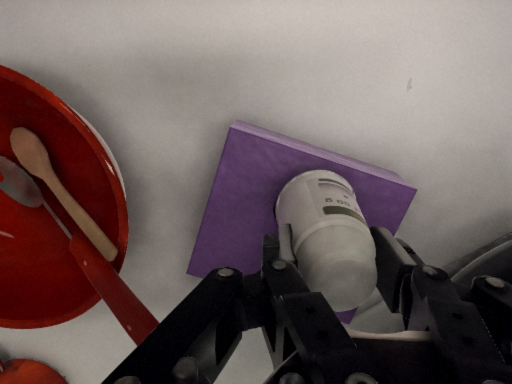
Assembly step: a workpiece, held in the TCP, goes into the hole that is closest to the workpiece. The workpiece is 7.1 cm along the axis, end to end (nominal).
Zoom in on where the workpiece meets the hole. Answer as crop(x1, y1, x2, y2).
crop(190, 90, 430, 330)
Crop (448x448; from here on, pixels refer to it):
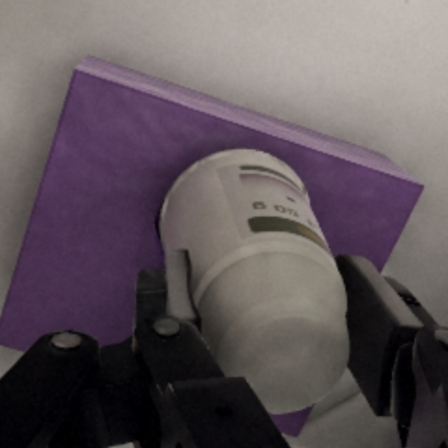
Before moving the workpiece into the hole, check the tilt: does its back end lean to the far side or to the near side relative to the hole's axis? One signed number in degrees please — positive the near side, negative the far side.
-4
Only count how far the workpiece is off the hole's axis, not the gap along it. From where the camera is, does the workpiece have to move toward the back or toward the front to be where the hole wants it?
back
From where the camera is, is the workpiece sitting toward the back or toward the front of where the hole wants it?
front
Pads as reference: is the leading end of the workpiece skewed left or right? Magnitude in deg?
0°
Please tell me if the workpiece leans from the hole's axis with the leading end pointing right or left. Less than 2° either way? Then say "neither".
neither
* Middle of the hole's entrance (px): x=227, y=236
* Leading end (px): x=233, y=220
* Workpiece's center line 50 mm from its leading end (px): x=264, y=309
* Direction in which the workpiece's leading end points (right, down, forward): [0.02, -0.37, 0.93]
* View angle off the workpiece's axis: 26°
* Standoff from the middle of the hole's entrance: 4.4 mm
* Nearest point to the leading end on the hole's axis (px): x=229, y=241
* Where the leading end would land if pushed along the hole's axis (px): x=232, y=215
